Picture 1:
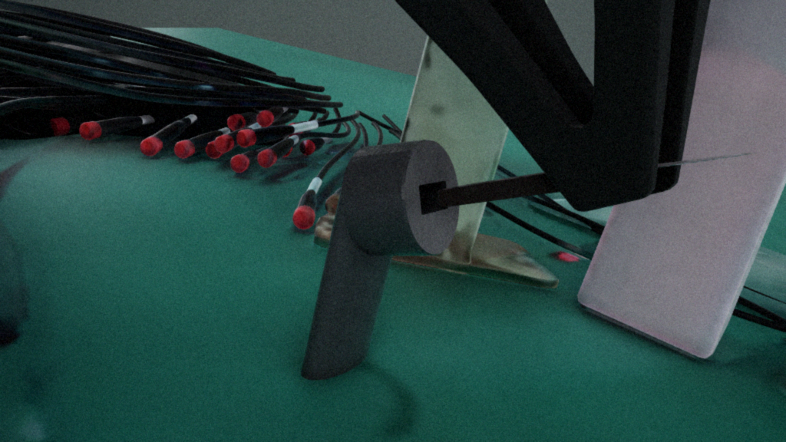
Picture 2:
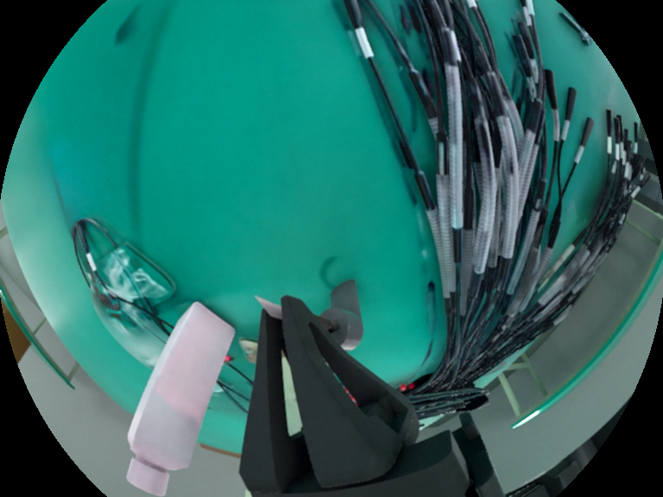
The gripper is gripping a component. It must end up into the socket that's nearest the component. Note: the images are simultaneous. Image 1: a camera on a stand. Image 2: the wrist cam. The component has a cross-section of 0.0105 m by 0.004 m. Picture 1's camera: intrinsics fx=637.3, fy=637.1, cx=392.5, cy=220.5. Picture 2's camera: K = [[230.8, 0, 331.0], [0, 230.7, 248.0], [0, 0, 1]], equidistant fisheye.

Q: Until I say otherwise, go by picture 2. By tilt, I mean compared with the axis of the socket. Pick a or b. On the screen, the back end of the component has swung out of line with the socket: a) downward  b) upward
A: b

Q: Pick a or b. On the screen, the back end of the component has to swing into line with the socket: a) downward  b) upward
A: a

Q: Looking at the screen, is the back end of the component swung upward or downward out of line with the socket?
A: upward

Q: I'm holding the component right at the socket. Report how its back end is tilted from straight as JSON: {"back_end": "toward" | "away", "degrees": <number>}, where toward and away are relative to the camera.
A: {"back_end": "toward", "degrees": 11}

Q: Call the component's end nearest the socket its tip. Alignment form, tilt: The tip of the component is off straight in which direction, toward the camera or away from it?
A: The tip is off straight by 11° away from the camera.
